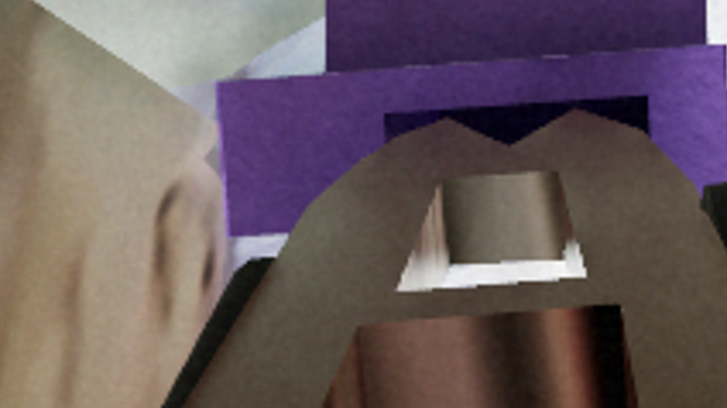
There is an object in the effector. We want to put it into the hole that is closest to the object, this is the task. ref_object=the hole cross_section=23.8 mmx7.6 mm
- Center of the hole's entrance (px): [516, 146]
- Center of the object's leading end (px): [512, 145]
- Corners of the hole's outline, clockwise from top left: [383, 113], [647, 95], [653, 180], [389, 195]
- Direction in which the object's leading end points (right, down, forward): [0.09, -0.16, 0.98]
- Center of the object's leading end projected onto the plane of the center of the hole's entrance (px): [516, 144]
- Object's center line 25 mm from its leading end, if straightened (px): [475, 159]
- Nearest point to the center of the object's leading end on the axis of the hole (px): [512, 147]
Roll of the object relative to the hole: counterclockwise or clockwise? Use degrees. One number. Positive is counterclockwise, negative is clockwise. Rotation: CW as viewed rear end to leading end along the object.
0
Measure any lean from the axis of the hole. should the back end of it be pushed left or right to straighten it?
left
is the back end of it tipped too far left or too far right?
right
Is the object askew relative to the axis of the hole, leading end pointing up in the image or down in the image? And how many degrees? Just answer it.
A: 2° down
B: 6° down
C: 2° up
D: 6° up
D
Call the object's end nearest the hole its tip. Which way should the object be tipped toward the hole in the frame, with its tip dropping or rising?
dropping
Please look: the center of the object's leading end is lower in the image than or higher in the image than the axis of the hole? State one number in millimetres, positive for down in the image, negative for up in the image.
-0.2
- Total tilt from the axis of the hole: 8°
